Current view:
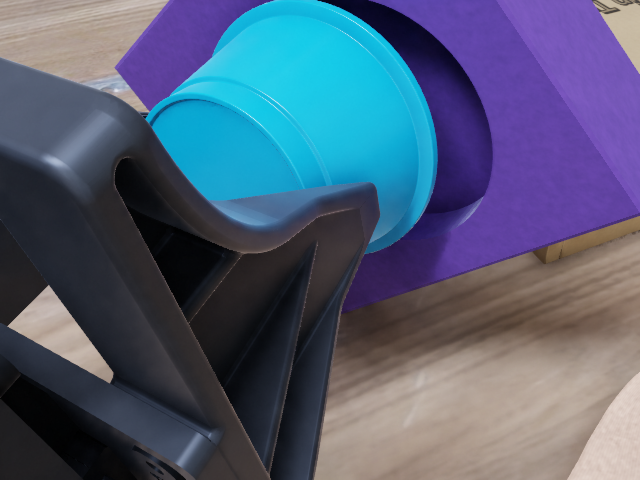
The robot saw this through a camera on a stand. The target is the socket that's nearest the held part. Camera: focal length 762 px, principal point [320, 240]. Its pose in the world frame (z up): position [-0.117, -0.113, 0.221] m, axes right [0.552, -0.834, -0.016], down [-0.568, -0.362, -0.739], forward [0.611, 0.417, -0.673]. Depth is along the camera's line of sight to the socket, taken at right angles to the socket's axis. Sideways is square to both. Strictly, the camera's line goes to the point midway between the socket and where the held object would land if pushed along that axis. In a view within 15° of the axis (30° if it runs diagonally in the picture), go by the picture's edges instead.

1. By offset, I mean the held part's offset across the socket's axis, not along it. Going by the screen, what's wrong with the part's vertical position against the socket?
It's high
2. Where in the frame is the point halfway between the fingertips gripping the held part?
[263, 159]
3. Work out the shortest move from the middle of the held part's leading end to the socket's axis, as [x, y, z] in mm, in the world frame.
[0.0, -11.1, 0.7]
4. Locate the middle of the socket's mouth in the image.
[366, 128]
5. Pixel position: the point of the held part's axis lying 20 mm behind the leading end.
[274, 162]
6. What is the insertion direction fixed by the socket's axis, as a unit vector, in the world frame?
[1.00, 0.00, 0.00]
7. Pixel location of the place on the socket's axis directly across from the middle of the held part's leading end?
[349, 144]
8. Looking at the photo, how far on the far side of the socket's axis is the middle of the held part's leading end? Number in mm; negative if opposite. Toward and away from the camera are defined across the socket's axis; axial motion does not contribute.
7
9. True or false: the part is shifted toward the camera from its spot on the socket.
False
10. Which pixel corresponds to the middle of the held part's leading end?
[316, 134]
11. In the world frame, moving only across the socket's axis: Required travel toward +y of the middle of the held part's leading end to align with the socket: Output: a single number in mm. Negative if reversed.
-11
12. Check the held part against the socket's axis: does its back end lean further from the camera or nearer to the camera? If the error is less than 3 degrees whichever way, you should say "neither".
Nearer
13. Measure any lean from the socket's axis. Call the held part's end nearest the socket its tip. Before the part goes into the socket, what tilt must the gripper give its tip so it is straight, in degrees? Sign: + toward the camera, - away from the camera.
+6°
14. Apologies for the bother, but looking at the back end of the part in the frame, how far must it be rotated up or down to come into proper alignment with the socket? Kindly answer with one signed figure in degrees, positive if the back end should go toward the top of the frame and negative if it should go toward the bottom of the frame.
-4°
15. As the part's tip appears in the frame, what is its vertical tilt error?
Tip tilted down
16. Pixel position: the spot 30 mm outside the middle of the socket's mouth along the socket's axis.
[306, 184]
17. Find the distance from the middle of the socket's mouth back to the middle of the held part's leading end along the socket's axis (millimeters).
9
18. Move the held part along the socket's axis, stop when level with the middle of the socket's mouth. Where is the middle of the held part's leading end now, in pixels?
[332, 119]
